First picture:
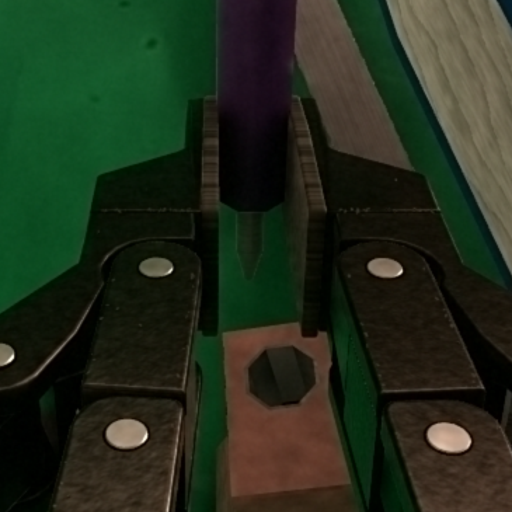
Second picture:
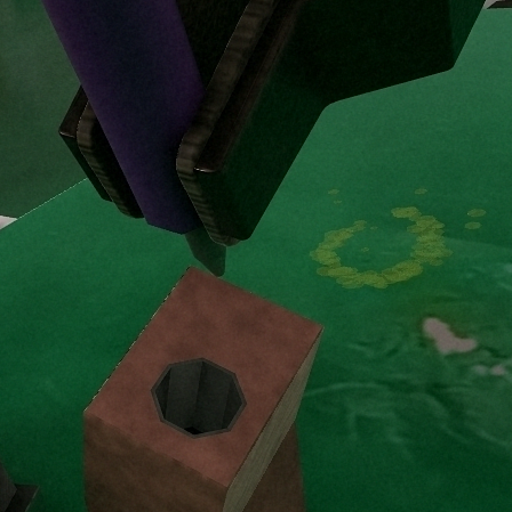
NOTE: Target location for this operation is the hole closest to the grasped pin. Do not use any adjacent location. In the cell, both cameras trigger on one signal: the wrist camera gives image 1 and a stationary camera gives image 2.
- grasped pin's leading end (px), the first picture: (248, 277)
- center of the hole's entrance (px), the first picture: (281, 375)
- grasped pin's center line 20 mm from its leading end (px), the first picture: (251, 178)
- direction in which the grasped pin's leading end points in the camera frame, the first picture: [0.03, 0.83, 0.55]
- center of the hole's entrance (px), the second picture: (198, 397)
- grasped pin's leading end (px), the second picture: (218, 271)
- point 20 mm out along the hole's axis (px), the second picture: (210, 321)
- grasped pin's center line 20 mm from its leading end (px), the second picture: (181, 179)
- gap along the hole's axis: 31 mm
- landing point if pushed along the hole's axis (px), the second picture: (198, 399)
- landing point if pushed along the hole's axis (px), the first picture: (280, 374)
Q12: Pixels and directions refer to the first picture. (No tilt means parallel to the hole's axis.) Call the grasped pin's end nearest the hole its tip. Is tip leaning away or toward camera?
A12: toward
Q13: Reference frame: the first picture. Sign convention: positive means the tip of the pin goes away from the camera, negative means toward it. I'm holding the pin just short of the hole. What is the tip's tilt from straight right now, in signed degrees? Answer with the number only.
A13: -12
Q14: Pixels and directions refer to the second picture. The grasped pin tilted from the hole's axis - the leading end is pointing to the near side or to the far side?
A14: far side
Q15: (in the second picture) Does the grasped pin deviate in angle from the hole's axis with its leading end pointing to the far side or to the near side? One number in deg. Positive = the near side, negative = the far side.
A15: -9
